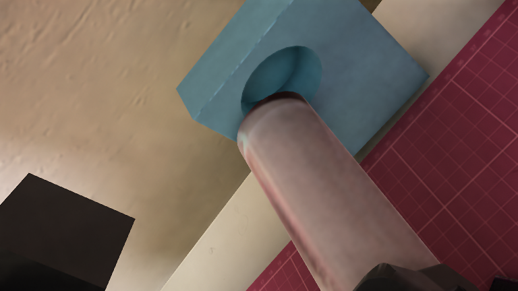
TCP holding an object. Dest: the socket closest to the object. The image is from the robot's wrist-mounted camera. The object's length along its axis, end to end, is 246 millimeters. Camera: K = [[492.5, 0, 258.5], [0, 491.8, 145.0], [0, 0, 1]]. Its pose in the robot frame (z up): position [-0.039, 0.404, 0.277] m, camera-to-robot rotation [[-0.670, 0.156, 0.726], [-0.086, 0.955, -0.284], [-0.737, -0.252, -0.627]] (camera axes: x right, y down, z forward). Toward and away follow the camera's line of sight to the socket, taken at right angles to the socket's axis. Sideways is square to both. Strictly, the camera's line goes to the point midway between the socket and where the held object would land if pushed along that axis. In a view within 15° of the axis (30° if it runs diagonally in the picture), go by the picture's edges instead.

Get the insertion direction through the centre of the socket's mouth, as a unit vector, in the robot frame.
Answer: [0.69, -0.73, 0.00]

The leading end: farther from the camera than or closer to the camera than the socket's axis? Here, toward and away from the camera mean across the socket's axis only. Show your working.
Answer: Leading end at [273, 127], socket at [282, 89]
Gap along the axis ≈ 1.0 mm
Pushed straight in, it lands at [272, 125]
Its miss has a component of 22.8 px farther from the camera
Scale that way ≈ 1.43 px/mm
Offset = 22.8 / 1.43 = 15.9 mm
Answer: Farther

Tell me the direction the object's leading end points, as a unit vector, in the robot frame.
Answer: [0.68, -0.73, -0.04]

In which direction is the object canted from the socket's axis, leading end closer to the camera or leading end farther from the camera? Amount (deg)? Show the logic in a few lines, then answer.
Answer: If it were straight, the object would be seen about 44° from end-on
It's seen about 42° from end-on
Its back end leans 44 - 42 = 2° closer to the camera, so its leading end points farther from the camera
Answer: Farther, 2°

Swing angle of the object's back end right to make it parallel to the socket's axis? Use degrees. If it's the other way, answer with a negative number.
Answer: +1

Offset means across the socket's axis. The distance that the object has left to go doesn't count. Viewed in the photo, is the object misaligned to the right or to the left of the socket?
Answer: Left

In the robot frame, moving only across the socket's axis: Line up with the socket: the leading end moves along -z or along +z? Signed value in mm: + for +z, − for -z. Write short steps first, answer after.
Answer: Move right ≈ 15.4 mm, along [-0.68, -0.64, -0.37]
Move farther from the camera ≈ -15.9 mm, along [0.27, 0.26, -0.93]
z: 15.4 × -0.37 + -15.9 × -0.93 = 9.1 mm
Answer: +9.1
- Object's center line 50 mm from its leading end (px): [316, 188]
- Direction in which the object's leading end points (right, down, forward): [-0.36, -0.58, 0.73]
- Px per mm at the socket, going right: 2.0
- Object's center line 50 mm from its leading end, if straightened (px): [319, 189]
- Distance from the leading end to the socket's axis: 22.2 mm
